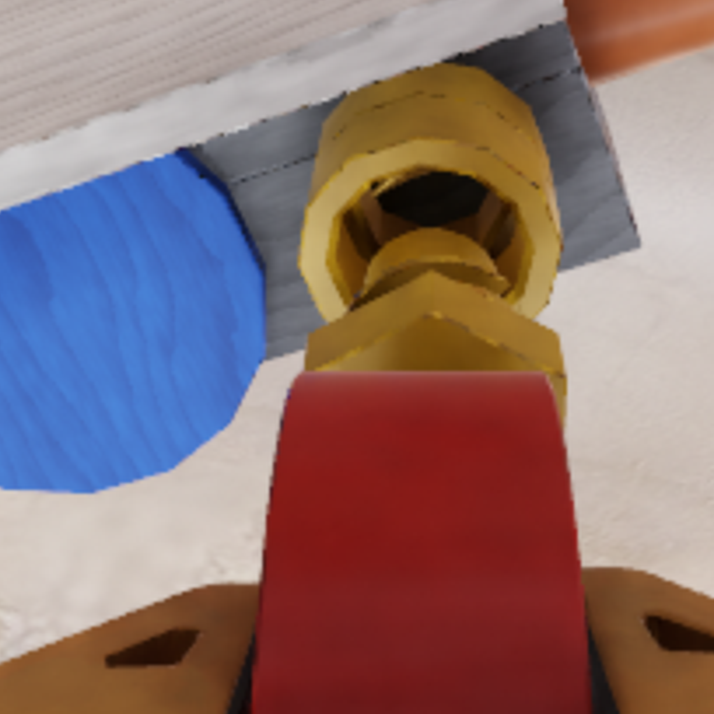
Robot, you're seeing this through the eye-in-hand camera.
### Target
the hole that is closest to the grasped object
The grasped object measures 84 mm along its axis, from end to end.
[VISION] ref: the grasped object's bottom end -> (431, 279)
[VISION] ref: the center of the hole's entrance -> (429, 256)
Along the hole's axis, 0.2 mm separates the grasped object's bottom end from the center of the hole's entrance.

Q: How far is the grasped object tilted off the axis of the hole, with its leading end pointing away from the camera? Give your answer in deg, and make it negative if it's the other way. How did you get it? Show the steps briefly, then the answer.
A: Leading end at (431, 279)
50 mm back along its center line: (436, 614)
If it were straight, that would be at (426, 626)
The difference has a component of 11.7 px toward the camera
At about 9.68 px/mm, that's 11.7 / 9.68 = 1.2 mm
Its tail end leans asin(1.2 / 50) = 1° that way, so its leading end points away from the camera
So: 1

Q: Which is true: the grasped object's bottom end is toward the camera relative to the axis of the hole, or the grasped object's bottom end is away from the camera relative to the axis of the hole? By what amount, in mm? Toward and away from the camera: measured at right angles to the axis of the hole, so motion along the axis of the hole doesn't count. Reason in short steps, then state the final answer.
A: Leading end at (431, 279), hole at (429, 256)
Gap along the axis ≈ 0.2 mm
Pushed straight in, it lands at (431, 278)
Its miss has a component of 21.4 px away from the camera
Scale that way ≈ 7.62 px/mm
Offset = 21.4 / 7.62 = 2.8 mm
So: Away, 2.8 mm

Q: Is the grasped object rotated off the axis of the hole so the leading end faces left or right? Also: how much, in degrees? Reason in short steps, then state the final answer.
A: Leading end at (431, 279)
50 mm back along its center line: (436, 614)
If it were straight, that would be at (426, 626)
The difference has a component of 10.2 px right
At about 13.02 px/mm, that's 10.2 / 13.02 = 0.8 mm
Its tail end leans asin(0.8 / 50) = 1° that way, so its leading end points left
So: Left, 1°

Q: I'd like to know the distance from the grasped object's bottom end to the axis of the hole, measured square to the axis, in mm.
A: 2.8 mm
